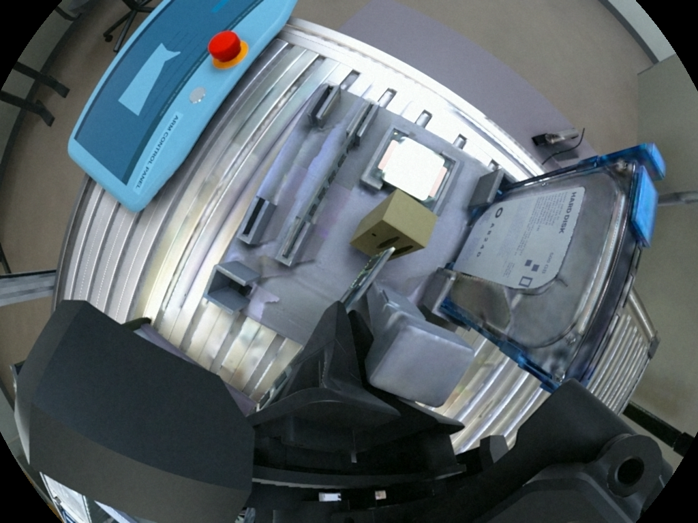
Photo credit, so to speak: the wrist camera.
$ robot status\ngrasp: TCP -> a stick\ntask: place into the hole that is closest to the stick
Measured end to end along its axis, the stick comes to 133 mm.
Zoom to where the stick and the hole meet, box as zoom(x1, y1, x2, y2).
zoom(220, 220, 450, 450)
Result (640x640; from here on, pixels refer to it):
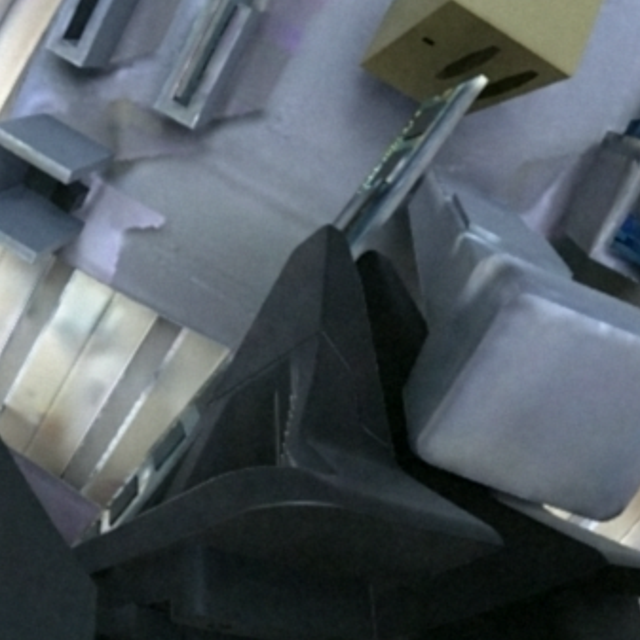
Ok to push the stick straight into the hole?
Not yet. Tilt the stick's rear end 11 deg right and 3 deg to the far side, pivoting on its leading end. Then push it straight in.
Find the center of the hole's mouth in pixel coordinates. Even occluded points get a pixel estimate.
x=465, y=64
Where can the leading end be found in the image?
x=452, y=91
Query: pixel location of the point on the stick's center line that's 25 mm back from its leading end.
x=385, y=179
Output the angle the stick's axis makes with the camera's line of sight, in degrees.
66
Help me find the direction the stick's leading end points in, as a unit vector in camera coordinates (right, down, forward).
[0.60, -0.74, 0.31]
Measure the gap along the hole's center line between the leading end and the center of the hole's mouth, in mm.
7
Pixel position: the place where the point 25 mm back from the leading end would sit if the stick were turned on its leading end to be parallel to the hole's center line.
x=404, y=192
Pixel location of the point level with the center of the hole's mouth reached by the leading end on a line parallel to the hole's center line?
x=465, y=65
